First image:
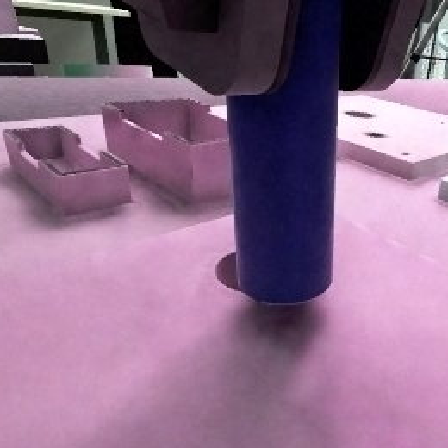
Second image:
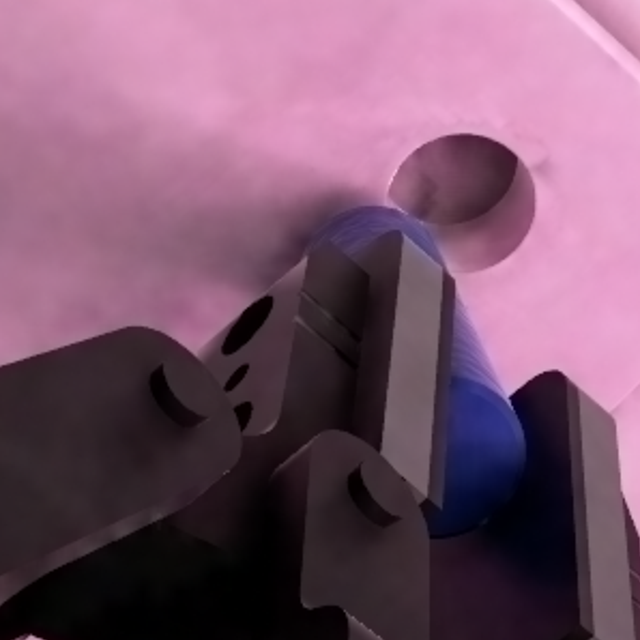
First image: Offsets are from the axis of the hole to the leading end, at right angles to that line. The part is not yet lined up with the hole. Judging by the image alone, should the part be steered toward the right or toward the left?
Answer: Toward the left
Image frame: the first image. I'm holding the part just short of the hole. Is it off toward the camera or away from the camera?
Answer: It's off toward the camera.
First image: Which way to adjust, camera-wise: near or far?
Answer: Far.
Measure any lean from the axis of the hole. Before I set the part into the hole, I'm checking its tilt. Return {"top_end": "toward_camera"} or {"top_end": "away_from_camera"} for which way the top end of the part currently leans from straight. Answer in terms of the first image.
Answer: {"top_end": "away_from_camera"}
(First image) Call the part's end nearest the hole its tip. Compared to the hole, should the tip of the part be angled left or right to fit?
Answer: Left.
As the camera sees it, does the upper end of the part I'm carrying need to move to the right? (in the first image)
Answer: Yes
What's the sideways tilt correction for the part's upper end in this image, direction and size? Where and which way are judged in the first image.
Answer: Right, 3°
